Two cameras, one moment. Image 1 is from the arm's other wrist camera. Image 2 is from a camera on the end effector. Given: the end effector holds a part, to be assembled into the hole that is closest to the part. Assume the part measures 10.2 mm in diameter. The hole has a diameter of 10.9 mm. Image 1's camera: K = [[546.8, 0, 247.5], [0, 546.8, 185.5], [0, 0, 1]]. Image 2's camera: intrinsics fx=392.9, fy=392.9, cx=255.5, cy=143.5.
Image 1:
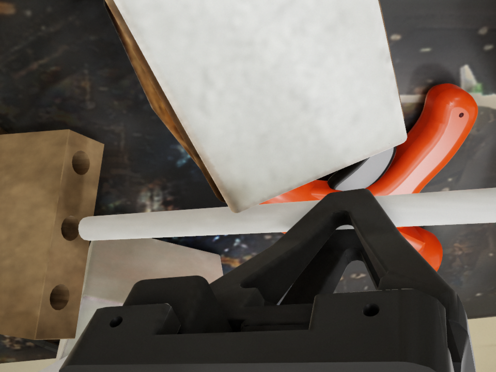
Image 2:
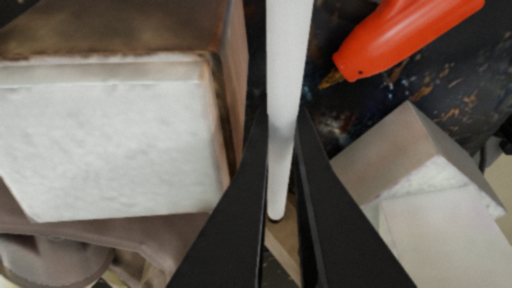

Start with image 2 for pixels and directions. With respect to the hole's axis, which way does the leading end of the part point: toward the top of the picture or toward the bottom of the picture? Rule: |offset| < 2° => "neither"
Down
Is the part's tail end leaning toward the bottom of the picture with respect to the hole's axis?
No
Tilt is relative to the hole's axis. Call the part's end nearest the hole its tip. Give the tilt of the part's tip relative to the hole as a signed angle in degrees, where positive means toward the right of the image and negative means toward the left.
+3°
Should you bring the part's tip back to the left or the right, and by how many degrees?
The left, 3°
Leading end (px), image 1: (86,228)
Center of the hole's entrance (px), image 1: (70,228)
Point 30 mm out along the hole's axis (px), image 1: (123,230)
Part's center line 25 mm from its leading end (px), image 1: (132,226)
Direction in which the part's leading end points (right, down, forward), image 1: [-0.89, 0.08, 0.45]
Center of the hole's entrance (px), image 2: (275,215)
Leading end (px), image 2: (275,212)
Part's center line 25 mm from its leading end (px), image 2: (276,200)
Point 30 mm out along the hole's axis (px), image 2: (278,204)
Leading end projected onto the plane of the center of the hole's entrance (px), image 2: (274,215)
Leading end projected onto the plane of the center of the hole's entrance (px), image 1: (70,228)
